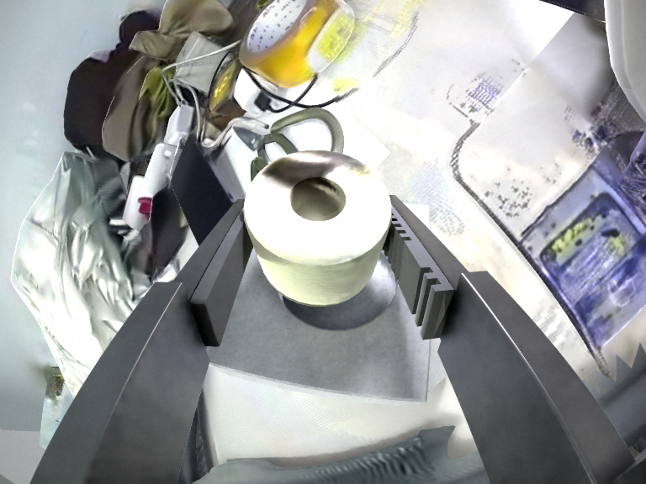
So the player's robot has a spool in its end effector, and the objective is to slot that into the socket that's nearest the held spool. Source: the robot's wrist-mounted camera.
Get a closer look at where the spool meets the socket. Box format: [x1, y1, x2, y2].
[180, 150, 480, 450]
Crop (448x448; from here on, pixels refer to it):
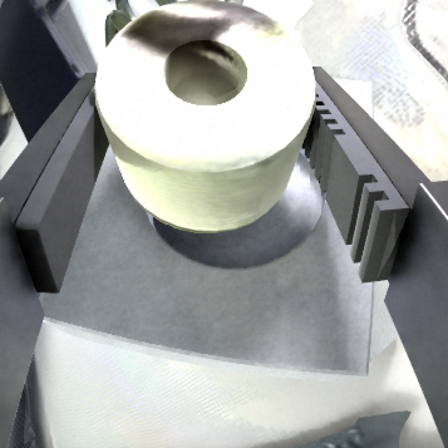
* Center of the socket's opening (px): (233, 178)
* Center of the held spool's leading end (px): (206, 151)
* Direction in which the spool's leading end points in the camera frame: [-0.01, 0.53, 0.85]
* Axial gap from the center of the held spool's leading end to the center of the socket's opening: 5.5 mm
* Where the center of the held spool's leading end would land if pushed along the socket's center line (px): (209, 163)
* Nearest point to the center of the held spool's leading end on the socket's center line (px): (232, 166)
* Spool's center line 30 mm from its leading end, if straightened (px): (188, 64)
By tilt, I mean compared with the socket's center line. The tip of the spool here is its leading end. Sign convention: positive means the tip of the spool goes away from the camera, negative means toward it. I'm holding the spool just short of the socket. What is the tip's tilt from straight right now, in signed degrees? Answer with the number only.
4
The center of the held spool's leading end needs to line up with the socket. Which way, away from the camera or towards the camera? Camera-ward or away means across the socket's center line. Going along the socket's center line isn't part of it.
Towards
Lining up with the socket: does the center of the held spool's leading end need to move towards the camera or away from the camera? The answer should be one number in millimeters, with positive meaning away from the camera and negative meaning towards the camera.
-5.4
